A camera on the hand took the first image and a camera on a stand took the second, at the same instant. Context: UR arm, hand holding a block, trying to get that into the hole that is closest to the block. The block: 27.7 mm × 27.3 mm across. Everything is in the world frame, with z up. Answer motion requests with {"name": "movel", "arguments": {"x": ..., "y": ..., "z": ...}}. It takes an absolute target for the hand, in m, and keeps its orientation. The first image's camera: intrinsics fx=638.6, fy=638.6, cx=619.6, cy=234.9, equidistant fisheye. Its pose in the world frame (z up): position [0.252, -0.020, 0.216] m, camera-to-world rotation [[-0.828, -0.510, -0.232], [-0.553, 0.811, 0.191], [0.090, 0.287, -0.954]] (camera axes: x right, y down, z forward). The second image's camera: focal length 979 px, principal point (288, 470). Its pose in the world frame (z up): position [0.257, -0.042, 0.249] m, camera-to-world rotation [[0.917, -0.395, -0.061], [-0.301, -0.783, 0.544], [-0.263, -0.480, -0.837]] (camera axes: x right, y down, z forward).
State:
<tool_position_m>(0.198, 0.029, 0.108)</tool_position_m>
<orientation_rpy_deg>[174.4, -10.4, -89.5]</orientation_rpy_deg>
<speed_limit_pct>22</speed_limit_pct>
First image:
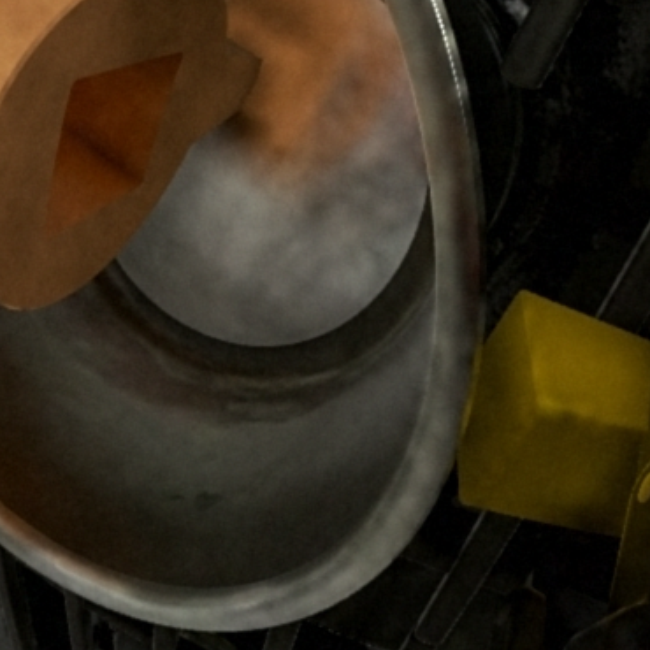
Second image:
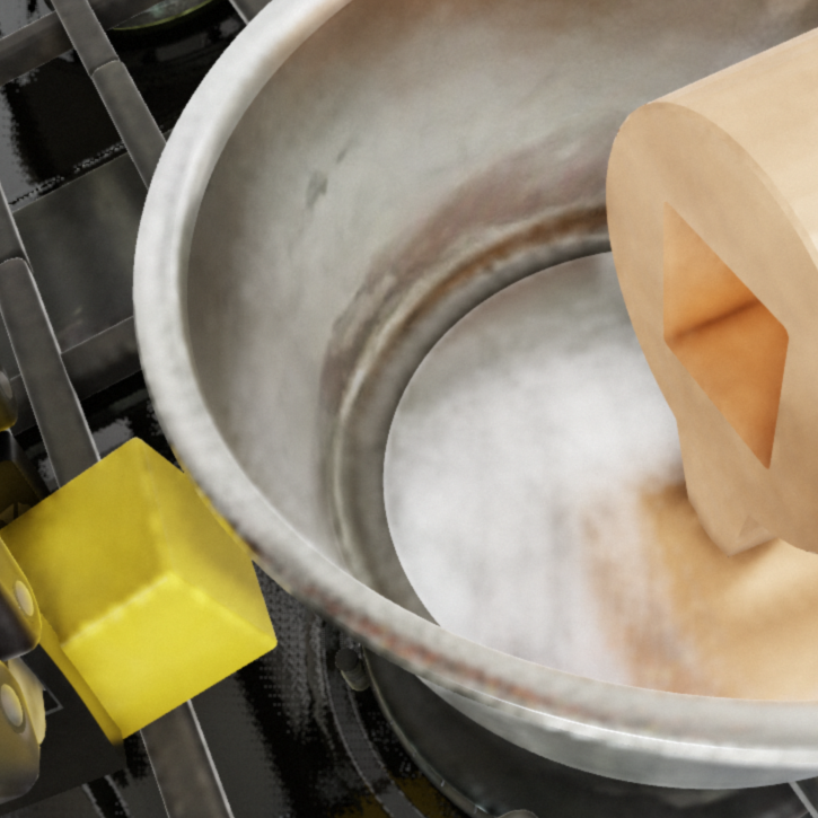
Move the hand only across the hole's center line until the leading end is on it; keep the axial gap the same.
{"name": "movel", "arguments": {"x": 0.198, "y": 0.027, "z": 0.107}}
